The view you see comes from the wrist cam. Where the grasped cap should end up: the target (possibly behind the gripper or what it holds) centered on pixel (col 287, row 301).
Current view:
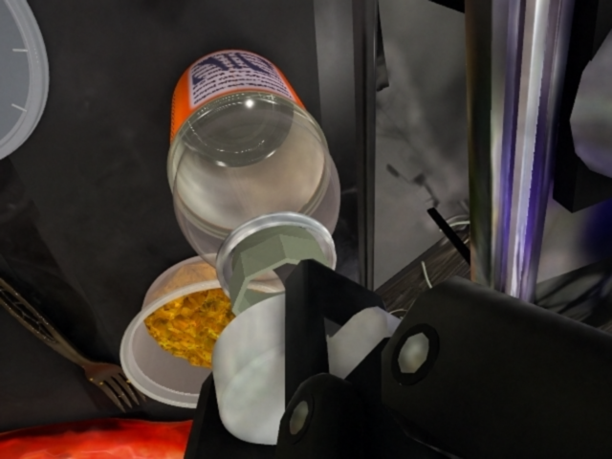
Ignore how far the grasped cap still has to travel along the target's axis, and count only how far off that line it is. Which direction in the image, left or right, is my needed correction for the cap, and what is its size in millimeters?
Right, 2.9 mm

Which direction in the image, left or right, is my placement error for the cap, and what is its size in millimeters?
Left, 2.9 mm

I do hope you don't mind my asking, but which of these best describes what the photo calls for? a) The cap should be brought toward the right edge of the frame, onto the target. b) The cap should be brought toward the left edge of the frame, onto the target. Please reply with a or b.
a

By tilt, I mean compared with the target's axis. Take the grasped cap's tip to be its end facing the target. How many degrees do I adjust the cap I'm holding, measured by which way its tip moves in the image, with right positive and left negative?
4°

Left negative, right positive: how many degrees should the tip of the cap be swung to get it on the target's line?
4°

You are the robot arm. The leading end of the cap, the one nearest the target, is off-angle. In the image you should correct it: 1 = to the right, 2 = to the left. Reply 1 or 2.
1

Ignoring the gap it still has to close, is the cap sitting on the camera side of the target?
Yes

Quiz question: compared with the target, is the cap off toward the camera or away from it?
Toward it

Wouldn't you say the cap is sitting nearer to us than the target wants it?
Yes
